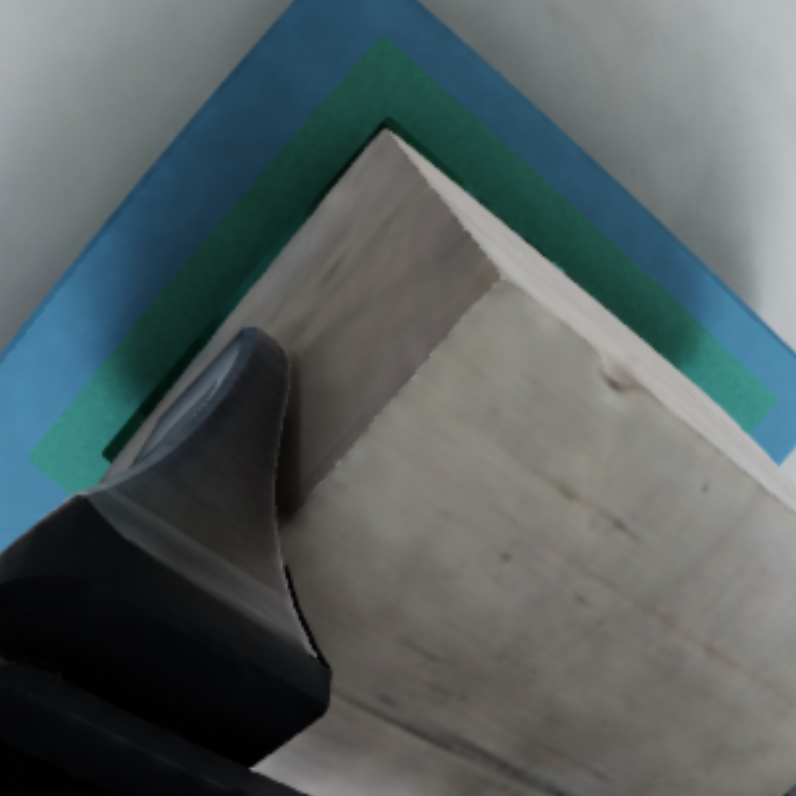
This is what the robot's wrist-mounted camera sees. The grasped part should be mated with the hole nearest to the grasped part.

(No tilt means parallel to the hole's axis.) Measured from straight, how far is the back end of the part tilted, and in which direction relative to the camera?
10.0°, away from the camera
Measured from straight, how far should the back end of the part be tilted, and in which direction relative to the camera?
10.0°, toward the camera
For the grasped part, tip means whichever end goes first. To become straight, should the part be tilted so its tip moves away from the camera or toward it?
It should be tilted so its tip moves away from the camera.
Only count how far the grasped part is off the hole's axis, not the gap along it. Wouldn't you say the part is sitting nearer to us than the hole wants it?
Yes
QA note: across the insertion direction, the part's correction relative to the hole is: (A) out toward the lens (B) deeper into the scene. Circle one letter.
B
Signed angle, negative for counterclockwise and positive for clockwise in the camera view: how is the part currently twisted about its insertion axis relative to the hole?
-2.0°
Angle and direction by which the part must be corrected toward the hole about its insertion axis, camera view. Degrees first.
2.0° clockwise
